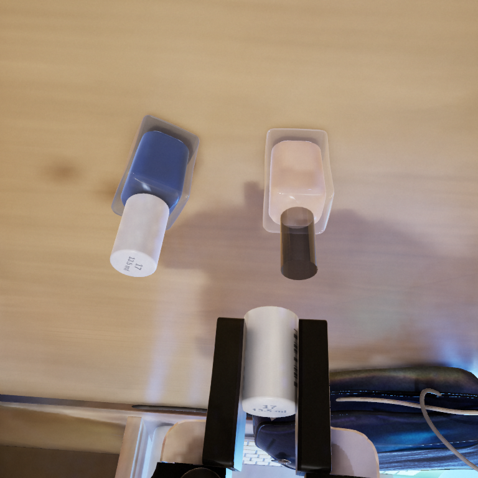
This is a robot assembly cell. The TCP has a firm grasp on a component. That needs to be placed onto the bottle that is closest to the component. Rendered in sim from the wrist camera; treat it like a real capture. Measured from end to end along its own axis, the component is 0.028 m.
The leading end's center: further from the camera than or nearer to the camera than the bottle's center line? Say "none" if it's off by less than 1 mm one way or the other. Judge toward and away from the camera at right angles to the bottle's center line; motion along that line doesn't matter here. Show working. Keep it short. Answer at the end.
Leading end at [271, 319], bottle at [298, 270]
Gap along the axis ≈ 22.4 mm
Pushed straight on, it lands at [271, 261]
Its miss has a component of 8.9 px nearer to the camera
Scale that way ≈ 1.63 px/mm
Offset = 8.9 / 1.63 = 5.5 mm
=> Nearer
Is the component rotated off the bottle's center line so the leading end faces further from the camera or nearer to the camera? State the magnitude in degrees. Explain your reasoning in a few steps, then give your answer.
If it were straight, the component would be seen about 62° from end-on
It's seen about 62° from end-on
Its rear end leans 62 - 62 = 0°
=> 0 deg
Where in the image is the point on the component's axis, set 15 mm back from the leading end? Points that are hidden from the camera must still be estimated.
[270, 365]
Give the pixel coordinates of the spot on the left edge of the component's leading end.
[244, 318]
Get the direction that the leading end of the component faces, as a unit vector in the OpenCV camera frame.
[0.07, -0.78, 0.62]
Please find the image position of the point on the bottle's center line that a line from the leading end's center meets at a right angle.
[301, 327]
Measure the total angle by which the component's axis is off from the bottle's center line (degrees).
1
